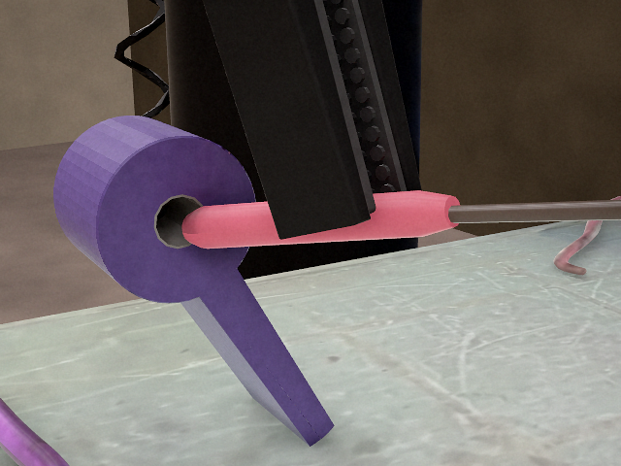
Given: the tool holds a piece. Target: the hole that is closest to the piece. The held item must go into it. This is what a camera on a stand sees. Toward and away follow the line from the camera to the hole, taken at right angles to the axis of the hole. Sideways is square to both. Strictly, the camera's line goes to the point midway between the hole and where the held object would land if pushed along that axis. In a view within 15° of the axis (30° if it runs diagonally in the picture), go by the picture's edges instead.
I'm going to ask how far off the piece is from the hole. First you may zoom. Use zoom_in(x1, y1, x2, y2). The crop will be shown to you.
zoom_in(120, 150, 300, 330)
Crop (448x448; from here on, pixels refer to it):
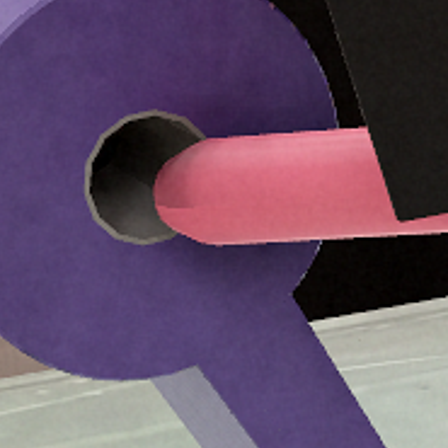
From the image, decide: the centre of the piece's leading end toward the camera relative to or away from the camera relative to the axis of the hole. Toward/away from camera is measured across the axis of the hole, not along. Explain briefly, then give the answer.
Leading end at (180, 194), hole at (150, 177)
Gap along the axis ≈ 1.4 mm
Pushed straight in, it lands at (175, 190)
Its miss has a component of 27.8 px away from the camera
Scale that way ≈ 9.47 px/mm
Offset = 27.8 / 9.47 = 2.9 mm
Answer: away
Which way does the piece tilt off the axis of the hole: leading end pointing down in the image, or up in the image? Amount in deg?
down, 22°
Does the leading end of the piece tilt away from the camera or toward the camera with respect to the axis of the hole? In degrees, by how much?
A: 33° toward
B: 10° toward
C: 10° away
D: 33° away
B
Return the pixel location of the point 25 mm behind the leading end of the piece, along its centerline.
(370, 183)
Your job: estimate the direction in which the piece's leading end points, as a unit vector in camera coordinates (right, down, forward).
[-0.75, 0.03, 0.66]
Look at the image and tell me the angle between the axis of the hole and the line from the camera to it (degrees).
26°
